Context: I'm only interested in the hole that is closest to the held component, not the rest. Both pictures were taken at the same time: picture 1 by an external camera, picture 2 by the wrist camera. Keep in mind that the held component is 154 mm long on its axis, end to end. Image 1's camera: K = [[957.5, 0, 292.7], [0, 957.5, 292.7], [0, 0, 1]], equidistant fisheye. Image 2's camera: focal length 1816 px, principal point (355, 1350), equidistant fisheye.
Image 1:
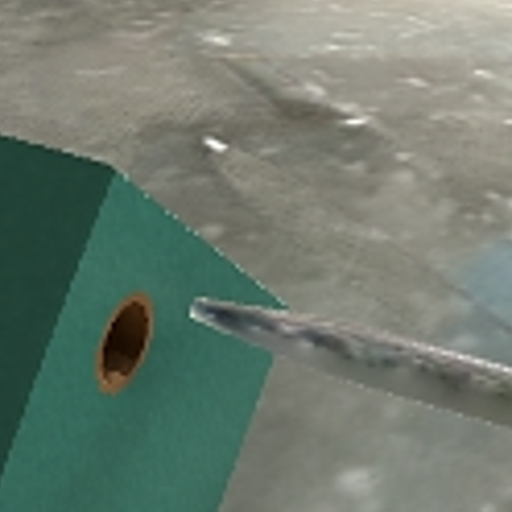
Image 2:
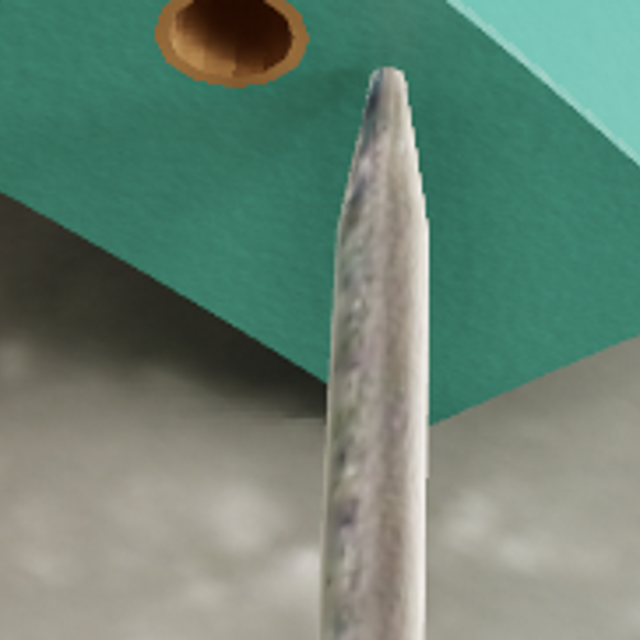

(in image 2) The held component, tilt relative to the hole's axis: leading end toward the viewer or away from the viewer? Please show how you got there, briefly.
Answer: Leading end at (387, 78)
30 mm back along its center line: (376, 448)
If it were straight, that would be at (362, 458)
The difference has a component of 10.9 px toward the viewer
At about 10.48 px/mm, that's 10.9 / 10.48 = 1.0 mm
Its tail end leans asin(1.0 / 30) = 2° that way, so its leading end points away from the viewer
Answer: away
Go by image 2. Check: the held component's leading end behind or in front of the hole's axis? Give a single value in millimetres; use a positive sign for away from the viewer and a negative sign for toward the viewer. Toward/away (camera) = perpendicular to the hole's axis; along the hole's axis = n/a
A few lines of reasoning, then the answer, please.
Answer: Image 2: leading end at (387, 78), hole at (231, 36)
Image 1: leading end at (195, 308), hole at (125, 343)
Let g be the gap along the axis, d the offset away from image 2's camera, and s the offset to the right in image 2
s ≈ 9.7 mm
In image 2 it looks 1.5 mm out along the axis: 0.68 g + 0.73 d - 0.04 s = 1.5
In image 1 it looks -5.3 mm across the axis (down is positive): 0.76 d - 0.65 s = -5.3
Solving: g = 1.4 mm, d = 1.3 mm
Answer: 1.3
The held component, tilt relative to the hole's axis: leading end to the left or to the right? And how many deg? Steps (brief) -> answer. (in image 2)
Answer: Leading end at (387, 78)
30 mm back along its center line: (376, 448)
If it were straight, that would be at (362, 458)
The difference has a component of 12.1 px to the right
At about 19.1 px/mm, that's 12.1 / 19.1 = 0.6 mm
Its tail end leans asin(0.6 / 30) = 1° that way, so its leading end points to the left
Answer: left, 1°
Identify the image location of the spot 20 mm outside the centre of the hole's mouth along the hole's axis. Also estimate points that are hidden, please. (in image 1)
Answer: (342, 421)
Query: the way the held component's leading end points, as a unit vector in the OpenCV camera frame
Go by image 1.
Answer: [-0.92, -0.25, 0.31]
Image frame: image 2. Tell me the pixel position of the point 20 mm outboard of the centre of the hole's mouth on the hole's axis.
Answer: (199, 269)
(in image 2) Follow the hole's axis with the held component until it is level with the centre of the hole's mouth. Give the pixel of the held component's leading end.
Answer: (388, 63)
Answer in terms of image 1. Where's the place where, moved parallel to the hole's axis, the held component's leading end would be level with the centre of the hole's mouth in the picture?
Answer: (181, 303)
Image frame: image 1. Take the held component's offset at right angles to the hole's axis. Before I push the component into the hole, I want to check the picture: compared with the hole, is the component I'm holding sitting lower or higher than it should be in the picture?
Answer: higher
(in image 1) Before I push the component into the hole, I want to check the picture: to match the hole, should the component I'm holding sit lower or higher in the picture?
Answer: lower
